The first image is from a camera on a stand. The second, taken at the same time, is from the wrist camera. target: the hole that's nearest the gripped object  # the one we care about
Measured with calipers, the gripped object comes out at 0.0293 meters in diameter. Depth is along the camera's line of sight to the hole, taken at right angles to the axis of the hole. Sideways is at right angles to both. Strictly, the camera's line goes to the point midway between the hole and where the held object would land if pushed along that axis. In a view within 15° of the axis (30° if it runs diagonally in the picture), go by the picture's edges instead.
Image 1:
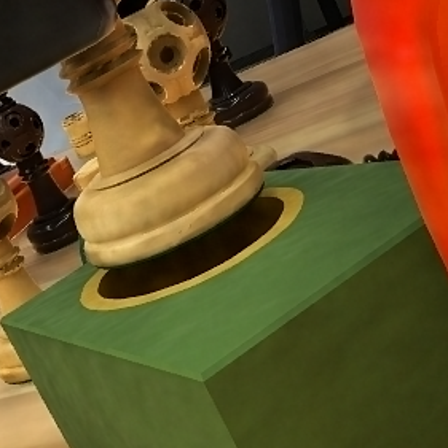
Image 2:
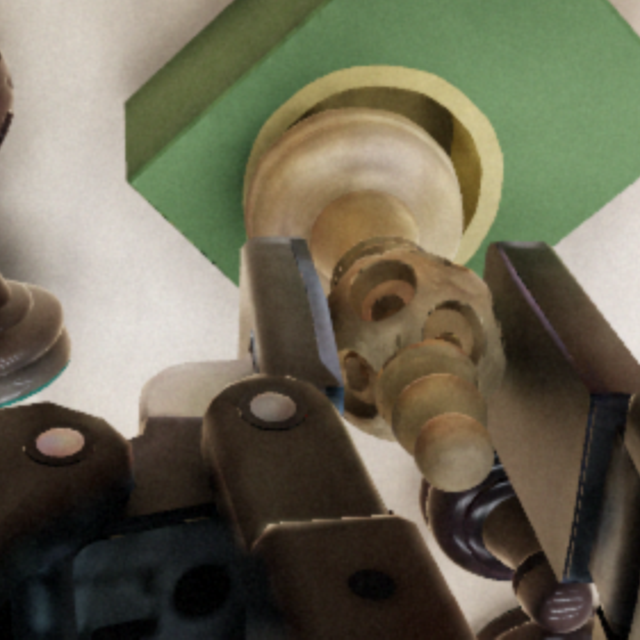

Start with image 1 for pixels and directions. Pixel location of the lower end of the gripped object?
[177, 222]
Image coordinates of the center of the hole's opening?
[188, 246]
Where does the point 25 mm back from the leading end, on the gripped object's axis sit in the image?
[103, 75]
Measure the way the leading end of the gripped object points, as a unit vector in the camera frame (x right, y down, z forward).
[0.47, 0.85, 0.23]
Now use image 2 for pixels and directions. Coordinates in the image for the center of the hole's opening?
[372, 188]
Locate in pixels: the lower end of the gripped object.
[349, 204]
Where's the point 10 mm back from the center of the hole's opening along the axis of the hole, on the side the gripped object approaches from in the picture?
[385, 216]
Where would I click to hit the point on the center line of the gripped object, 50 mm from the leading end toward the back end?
[423, 388]
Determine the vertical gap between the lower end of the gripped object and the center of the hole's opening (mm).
3.0 mm
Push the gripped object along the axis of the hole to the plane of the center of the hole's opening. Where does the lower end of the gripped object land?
[346, 196]
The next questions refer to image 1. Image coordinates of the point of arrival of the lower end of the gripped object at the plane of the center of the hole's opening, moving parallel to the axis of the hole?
[185, 239]
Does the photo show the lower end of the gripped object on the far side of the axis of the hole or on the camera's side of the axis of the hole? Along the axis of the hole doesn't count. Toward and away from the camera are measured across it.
Far side
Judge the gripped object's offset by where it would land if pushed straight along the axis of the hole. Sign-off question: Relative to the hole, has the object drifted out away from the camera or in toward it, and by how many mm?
Out away from the camera, 3.8 mm
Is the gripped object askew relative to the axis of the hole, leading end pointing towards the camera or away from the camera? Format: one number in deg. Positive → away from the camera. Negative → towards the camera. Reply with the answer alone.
0
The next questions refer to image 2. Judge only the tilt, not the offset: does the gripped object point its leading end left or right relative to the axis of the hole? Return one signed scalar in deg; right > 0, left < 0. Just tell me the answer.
0
